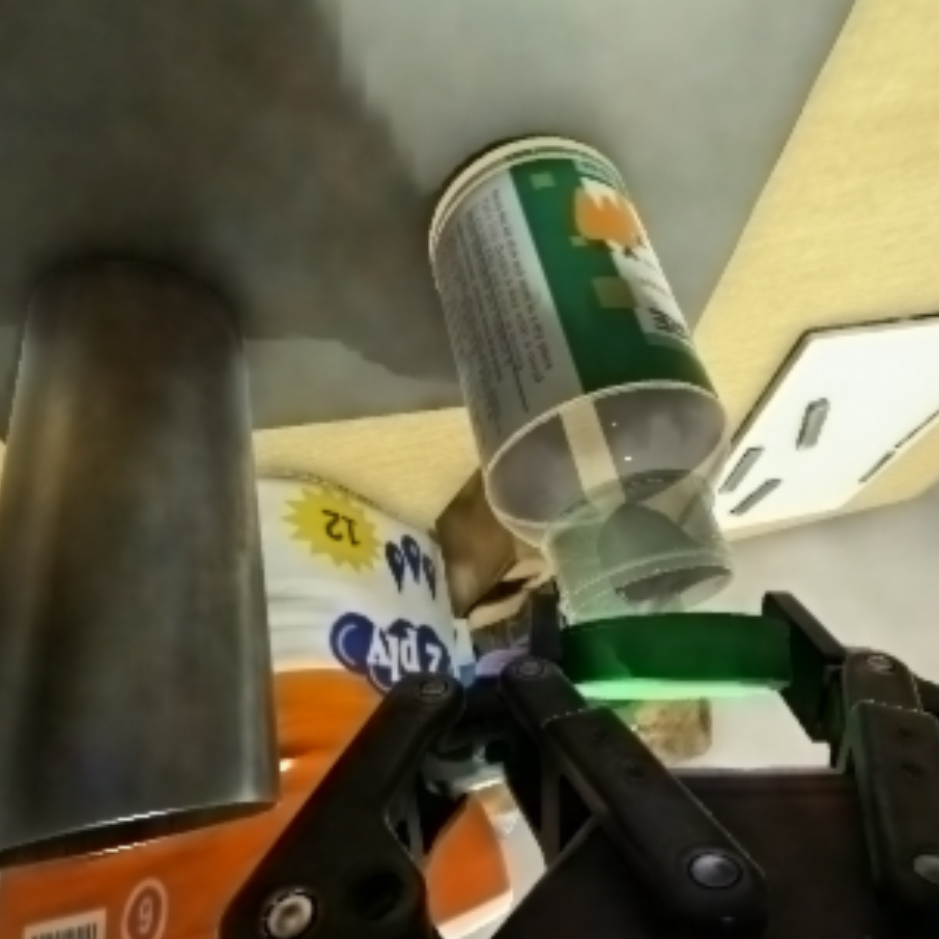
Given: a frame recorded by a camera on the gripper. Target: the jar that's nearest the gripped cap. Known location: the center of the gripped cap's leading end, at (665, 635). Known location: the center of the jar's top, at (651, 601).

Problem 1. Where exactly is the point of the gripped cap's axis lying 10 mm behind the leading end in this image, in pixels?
(668, 675)

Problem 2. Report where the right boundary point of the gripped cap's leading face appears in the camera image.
(787, 629)

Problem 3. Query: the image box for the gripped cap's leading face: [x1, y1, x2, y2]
[552, 612, 788, 652]

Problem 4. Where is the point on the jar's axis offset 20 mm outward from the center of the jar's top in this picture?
(673, 666)

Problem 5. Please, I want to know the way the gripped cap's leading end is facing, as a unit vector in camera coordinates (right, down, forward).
[-0.01, -0.95, 0.32]

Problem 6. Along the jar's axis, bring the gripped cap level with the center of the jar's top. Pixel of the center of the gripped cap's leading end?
(648, 583)

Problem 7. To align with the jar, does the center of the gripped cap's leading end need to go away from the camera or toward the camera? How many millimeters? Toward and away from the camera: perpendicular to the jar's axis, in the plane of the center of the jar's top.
Can't tell exactly from this view: probably between 14 mm away and 29 mm away. I'd look again from closer, or from another side.

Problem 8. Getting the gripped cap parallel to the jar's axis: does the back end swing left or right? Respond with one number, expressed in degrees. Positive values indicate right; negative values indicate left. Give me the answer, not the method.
14

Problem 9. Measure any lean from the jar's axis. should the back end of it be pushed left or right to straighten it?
right
